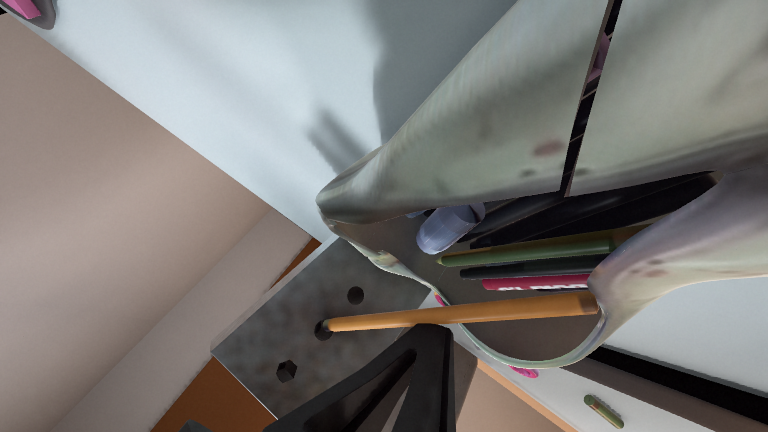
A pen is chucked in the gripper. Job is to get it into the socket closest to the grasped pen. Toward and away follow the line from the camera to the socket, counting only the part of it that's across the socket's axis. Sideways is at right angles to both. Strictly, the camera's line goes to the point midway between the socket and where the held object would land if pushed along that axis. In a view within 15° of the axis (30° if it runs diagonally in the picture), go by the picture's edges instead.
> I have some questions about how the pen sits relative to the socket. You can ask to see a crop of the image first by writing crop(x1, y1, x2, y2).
crop(270, 270, 370, 370)
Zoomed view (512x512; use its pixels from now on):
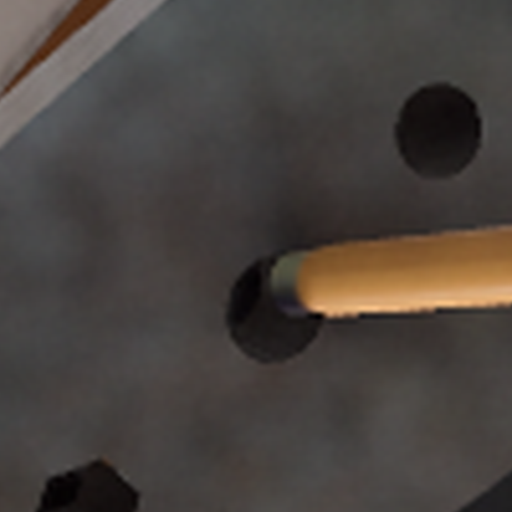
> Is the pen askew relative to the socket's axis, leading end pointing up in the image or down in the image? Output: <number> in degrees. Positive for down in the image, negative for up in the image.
14
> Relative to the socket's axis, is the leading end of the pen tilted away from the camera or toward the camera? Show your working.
Leading end at (285, 283)
30 mm back along its center line: (475, 267)
If it were straight, that would be at (383, 315)
The difference has a component of 81.8 px away from the camera
At about 8.84 px/mm, that's 81.8 / 8.84 = 9.3 mm
Its tail end leans asin(9.3 / 30) = 18° that way, so its leading end points toward the camera
So: Toward
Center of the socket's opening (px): (277, 307)
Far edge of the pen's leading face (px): (305, 293)
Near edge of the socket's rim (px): (230, 291)
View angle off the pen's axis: 41°
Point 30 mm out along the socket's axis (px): (375, 344)
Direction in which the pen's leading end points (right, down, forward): [-0.78, 0.27, 0.56]
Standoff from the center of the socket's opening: 1.0 mm
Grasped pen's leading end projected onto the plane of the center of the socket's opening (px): (282, 282)
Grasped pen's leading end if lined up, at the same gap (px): (280, 308)
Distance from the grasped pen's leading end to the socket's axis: 2.7 mm
